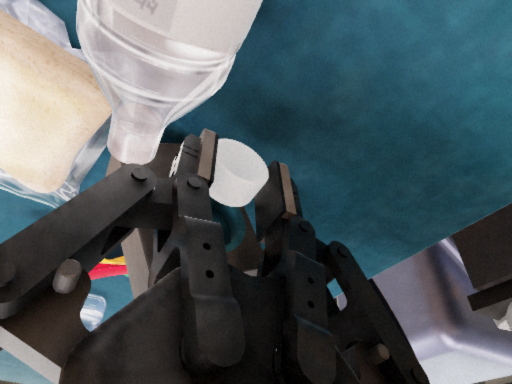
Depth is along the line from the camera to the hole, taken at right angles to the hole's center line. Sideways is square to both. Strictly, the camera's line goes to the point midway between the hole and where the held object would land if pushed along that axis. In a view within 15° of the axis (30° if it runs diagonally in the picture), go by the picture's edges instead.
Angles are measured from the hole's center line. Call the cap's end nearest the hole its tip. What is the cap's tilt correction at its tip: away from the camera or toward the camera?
The tip needs 8.3° away from the camera.
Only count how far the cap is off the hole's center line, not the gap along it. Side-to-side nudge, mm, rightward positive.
5 mm
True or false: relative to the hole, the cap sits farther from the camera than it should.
True
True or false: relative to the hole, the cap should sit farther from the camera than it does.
False
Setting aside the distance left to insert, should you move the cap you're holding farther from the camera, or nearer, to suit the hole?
Nearer
